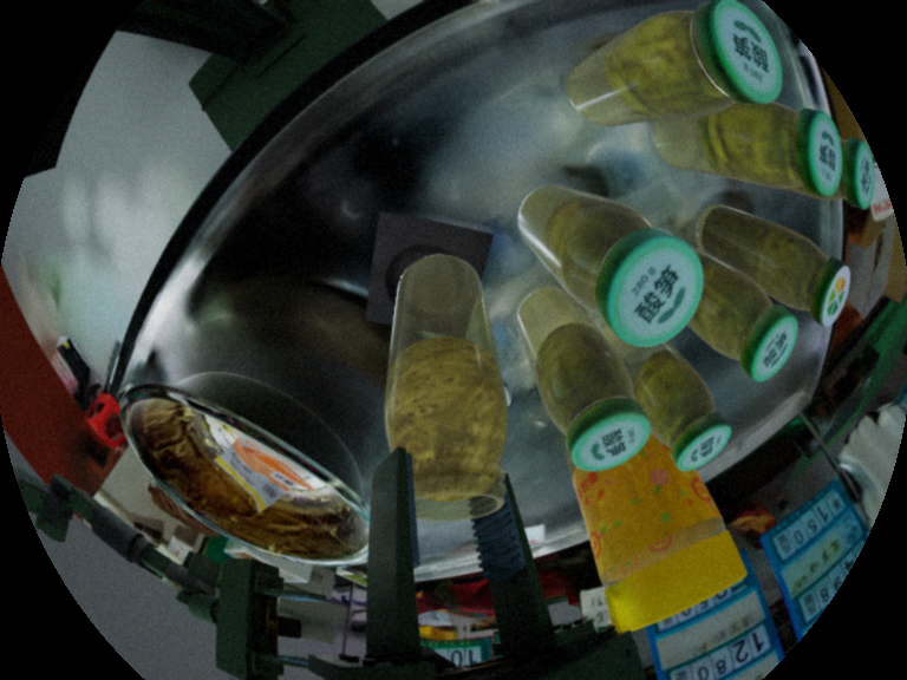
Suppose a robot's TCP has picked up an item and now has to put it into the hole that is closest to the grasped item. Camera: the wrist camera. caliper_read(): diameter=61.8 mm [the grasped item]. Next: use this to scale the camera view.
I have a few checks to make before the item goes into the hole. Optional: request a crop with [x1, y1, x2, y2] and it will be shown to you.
[200, 170, 600, 570]
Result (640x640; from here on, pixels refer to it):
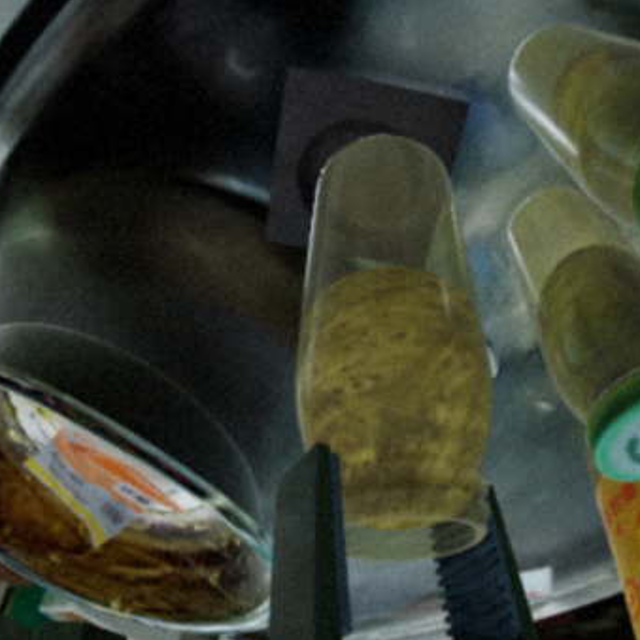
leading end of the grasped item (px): [384, 187]
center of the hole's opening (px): [359, 179]
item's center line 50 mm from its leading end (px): [387, 258]
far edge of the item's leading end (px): [375, 235]
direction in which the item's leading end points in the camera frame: [-0.06, -0.68, 0.73]
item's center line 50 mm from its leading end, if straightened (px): [380, 235]
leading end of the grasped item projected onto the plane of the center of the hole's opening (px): [384, 178]
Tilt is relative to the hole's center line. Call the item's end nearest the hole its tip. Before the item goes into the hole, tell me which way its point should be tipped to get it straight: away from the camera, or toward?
Away
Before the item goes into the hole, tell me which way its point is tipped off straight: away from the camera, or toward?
Toward
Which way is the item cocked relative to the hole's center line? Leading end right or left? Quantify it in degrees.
left, 5°
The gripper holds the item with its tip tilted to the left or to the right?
The tip is tilted to the left.
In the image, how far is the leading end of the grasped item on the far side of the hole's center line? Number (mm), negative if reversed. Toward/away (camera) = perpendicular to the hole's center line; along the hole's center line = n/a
-2.5
